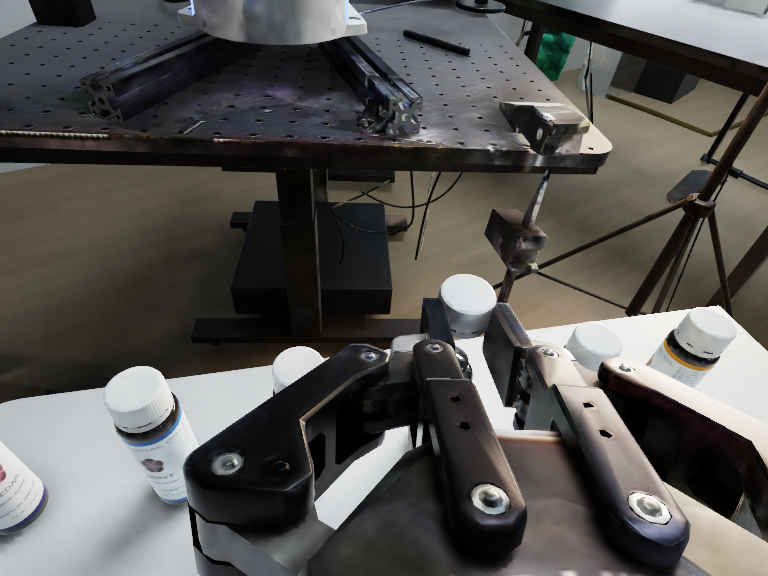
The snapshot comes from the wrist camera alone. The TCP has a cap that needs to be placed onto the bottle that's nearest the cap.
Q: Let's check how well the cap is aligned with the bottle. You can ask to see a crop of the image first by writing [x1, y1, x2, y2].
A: [390, 280, 540, 430]
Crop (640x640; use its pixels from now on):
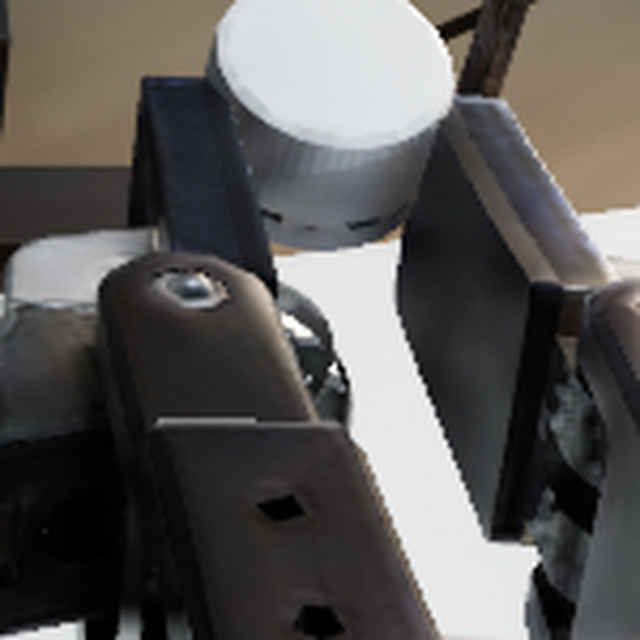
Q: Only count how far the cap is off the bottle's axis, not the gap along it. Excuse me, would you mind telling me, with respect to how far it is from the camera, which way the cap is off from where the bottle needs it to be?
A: Too near the camera
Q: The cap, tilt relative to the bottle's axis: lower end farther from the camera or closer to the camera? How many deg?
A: 4 degrees farther
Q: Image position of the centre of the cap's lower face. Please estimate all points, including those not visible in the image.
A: (305, 158)
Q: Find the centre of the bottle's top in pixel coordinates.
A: (256, 335)
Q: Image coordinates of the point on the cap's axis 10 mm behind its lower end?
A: (326, 85)
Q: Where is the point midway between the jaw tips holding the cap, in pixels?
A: (307, 188)
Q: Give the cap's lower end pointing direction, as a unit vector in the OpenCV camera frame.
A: [-0.05, 0.68, 0.73]
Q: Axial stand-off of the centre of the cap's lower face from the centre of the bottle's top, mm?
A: 29 mm
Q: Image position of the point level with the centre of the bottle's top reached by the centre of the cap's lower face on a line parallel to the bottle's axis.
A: (254, 353)
